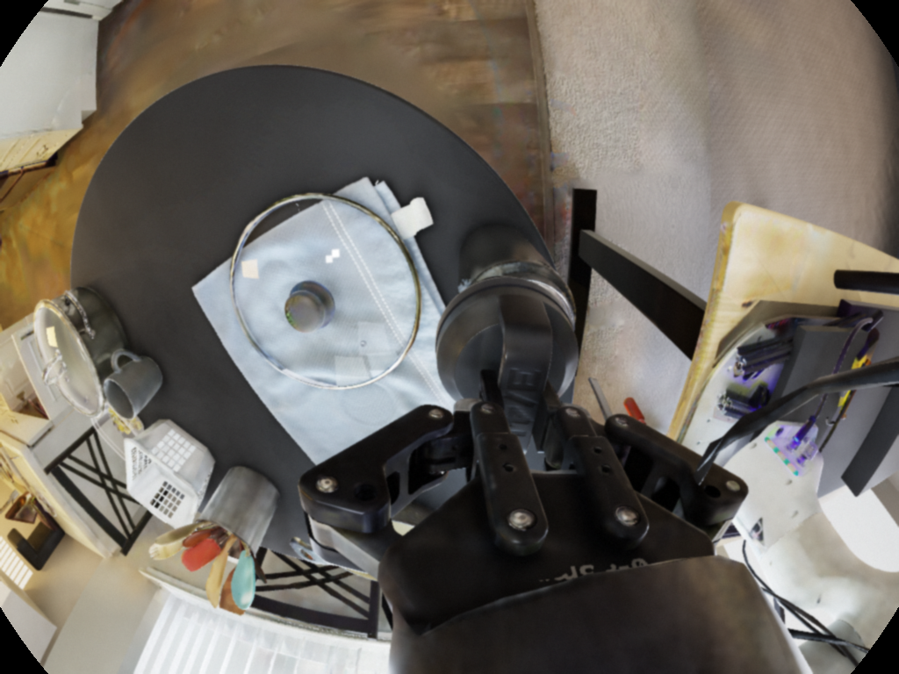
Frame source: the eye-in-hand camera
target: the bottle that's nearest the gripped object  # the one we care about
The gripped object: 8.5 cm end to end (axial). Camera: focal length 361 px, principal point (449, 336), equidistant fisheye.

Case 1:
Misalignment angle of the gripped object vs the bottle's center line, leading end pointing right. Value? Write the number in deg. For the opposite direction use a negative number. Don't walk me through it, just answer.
1
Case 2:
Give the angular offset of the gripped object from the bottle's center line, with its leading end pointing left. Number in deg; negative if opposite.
-1
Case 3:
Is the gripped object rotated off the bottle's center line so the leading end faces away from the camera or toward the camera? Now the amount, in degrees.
Toward, 1°
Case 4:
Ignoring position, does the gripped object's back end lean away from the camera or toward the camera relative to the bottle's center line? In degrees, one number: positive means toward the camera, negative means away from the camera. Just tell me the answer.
-1
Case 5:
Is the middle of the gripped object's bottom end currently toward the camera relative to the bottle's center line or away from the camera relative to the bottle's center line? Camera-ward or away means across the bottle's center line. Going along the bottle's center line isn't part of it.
Toward
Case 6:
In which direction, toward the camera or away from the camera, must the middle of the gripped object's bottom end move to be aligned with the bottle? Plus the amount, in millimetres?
Away, 10.6 mm
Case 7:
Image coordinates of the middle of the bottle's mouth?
(521, 331)
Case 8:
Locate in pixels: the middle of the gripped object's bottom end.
(501, 326)
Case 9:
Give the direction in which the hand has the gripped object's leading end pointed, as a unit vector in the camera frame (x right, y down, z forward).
[0.05, -0.45, 0.89]
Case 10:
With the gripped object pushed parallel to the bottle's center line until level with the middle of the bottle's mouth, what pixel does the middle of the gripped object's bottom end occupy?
(500, 321)
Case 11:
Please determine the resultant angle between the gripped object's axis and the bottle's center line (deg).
1°
